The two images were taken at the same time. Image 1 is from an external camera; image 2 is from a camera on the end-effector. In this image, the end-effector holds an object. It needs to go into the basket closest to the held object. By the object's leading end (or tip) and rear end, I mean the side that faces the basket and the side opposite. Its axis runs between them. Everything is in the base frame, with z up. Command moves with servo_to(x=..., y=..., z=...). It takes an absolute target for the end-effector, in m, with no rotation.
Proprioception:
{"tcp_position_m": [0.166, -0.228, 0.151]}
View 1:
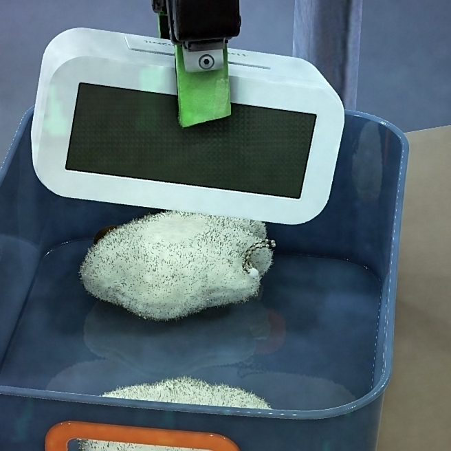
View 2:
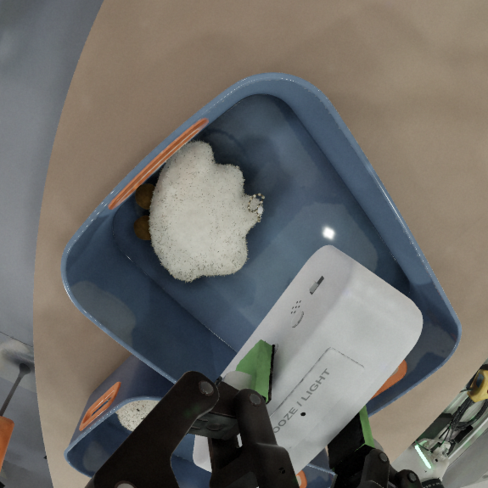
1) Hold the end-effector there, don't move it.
servo_to(x=0.166, y=-0.228, z=0.151)
